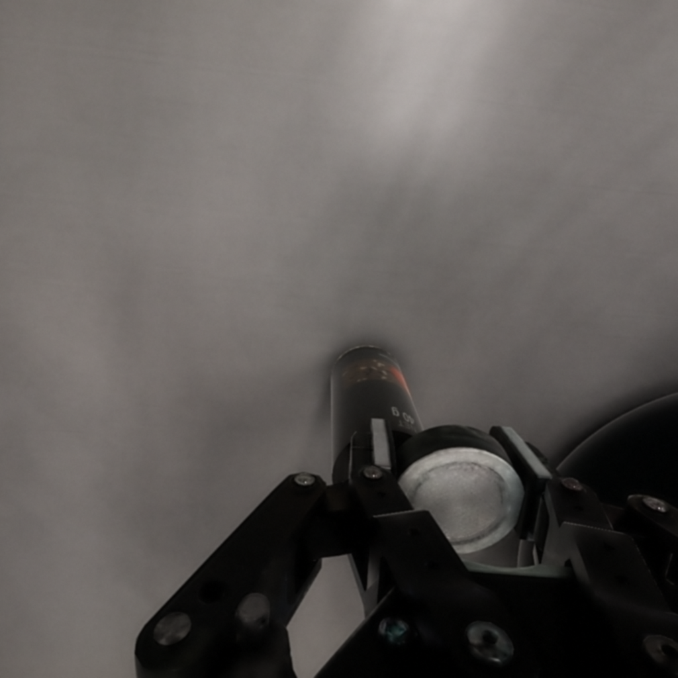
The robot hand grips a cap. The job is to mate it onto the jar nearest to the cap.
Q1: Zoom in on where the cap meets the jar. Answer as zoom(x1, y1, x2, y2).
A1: zoom(230, 200, 570, 540)
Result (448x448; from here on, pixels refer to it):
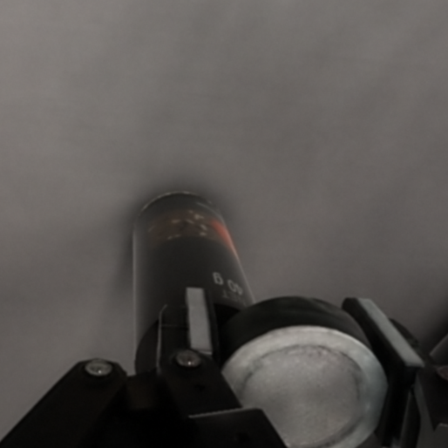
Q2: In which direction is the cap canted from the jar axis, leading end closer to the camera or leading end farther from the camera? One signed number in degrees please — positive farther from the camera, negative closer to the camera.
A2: -1
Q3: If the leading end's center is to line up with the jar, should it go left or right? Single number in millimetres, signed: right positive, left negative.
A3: -21.3
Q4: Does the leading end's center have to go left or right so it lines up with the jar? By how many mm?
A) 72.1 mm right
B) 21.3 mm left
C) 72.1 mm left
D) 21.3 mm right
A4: B
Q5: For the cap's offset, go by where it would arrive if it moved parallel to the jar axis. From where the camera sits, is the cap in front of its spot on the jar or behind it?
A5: in front
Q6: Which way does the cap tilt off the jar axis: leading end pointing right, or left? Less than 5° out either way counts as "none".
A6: none
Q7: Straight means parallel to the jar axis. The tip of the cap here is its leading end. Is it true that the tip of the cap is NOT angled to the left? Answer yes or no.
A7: yes
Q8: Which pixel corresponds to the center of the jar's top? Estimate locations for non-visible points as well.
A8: (204, 363)
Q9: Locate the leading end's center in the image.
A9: (287, 364)
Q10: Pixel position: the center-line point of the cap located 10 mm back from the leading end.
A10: (296, 393)
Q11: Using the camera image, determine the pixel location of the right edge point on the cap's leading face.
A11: (368, 346)
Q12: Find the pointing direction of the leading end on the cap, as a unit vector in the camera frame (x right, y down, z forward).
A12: [0.02, -0.37, 0.93]
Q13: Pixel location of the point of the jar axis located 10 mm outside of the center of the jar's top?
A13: (208, 386)
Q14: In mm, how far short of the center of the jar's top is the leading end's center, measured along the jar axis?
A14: 18.5 mm
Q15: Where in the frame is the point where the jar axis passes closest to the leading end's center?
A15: (212, 408)
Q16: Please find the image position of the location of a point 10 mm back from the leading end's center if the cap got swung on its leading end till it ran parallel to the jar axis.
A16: (298, 391)
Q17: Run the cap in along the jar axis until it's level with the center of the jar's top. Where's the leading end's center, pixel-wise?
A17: (270, 323)
